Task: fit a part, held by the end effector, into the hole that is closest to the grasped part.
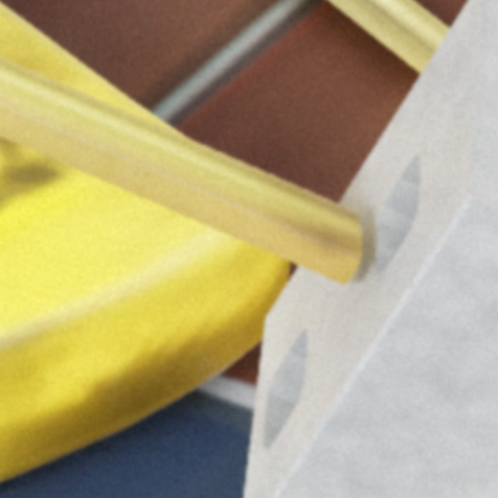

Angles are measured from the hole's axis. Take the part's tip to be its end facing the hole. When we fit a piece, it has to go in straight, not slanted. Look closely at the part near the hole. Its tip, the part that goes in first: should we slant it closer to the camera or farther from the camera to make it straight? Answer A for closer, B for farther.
A

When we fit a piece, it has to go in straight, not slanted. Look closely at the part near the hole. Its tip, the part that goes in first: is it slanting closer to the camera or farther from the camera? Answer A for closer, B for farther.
B

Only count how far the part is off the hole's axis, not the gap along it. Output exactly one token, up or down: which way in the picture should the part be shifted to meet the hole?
up

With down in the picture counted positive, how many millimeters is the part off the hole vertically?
5.3 mm

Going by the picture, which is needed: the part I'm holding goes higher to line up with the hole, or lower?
higher

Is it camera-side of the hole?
No.

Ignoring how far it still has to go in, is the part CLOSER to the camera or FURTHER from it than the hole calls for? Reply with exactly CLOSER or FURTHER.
FURTHER

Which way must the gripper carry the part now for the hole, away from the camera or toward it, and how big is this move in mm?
Toward the camera, 5.0 mm.
